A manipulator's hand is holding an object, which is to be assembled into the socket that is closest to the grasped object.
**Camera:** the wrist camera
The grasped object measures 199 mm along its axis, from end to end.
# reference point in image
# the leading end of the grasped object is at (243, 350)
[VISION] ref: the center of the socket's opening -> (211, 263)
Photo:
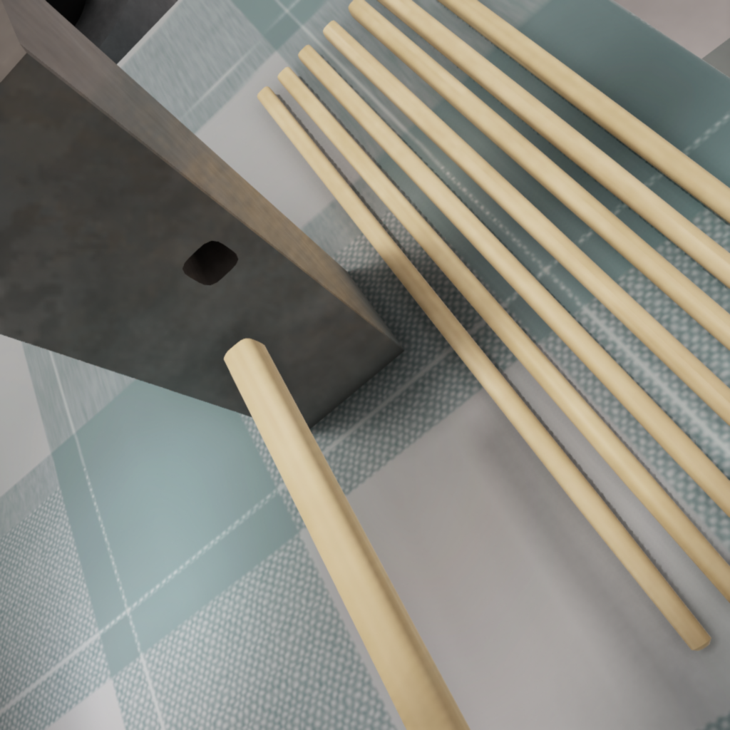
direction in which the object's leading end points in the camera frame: [-0.48, -0.76, 0.44]
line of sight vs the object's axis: 56.8°
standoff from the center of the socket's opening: 18 mm
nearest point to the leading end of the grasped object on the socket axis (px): (252, 338)
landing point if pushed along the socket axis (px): (203, 275)
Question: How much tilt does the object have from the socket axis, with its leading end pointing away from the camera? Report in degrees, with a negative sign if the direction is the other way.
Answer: -3.6
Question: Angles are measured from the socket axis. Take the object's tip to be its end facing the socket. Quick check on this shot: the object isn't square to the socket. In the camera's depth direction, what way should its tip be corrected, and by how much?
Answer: Away from the camera, 3.6°
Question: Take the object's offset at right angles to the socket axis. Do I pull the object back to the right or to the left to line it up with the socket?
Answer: right
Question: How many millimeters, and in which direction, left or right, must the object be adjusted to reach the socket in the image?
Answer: 2 mm, right
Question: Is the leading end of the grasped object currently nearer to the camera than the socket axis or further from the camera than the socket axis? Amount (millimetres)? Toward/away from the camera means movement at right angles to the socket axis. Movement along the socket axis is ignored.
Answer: further, 2 mm
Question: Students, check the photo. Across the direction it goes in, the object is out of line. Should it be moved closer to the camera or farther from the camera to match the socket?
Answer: Closer
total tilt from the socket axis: 3.7°
